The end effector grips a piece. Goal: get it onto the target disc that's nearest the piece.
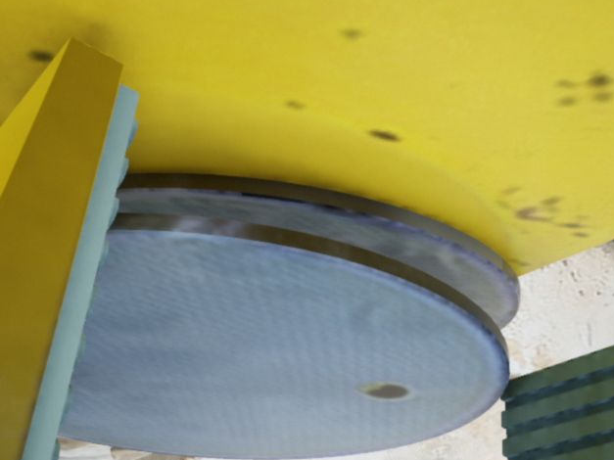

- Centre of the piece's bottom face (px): [210, 367]
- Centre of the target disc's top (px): [255, 300]
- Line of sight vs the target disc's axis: 73.8°
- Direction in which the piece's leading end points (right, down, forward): [0.02, -0.88, 0.48]
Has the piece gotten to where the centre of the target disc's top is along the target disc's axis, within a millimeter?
No
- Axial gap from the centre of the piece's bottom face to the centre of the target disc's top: 14 mm
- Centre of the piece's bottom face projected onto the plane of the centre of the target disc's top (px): [222, 275]
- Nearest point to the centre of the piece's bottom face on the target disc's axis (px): [245, 385]
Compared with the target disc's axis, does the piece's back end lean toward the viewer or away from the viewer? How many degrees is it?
8.9° toward
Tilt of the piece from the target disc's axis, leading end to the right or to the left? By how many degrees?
0.7° left
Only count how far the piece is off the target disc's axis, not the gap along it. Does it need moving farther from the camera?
Yes.
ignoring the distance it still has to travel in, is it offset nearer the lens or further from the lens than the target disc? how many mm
nearer the lens, 12 mm
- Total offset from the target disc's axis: 13 mm
